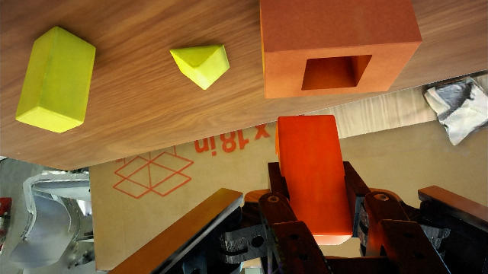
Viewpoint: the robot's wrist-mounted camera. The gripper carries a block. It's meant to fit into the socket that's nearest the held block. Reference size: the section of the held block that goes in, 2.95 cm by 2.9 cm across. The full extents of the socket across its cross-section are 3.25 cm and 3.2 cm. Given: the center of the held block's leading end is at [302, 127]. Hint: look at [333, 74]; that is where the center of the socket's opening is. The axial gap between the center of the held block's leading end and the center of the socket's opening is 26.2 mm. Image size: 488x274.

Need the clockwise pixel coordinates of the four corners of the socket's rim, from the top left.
[307, 58], [373, 54], [356, 86], [300, 90]
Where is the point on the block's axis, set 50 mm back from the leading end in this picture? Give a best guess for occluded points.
[312, 219]
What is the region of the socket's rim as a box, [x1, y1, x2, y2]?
[300, 54, 373, 90]
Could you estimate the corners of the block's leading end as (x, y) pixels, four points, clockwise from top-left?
[277, 115], [335, 113], [324, 138], [274, 140]
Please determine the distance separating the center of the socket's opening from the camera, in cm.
18.3 cm
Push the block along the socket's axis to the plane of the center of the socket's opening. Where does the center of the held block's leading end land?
[297, 86]
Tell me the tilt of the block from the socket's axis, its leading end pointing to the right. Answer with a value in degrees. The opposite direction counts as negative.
-1
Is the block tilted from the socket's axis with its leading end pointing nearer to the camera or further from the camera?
Further
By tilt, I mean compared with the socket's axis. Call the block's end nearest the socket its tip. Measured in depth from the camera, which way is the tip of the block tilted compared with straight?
Away from the camera
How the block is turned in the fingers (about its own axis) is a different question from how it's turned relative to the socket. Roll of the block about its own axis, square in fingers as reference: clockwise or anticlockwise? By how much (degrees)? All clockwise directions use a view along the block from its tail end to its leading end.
0°
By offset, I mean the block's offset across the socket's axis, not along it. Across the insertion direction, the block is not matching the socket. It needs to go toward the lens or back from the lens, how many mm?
Toward the lens, 6.8 mm.
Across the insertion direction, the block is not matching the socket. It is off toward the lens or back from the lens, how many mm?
Back from the lens, 6.8 mm.
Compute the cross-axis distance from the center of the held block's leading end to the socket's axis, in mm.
21.3 mm
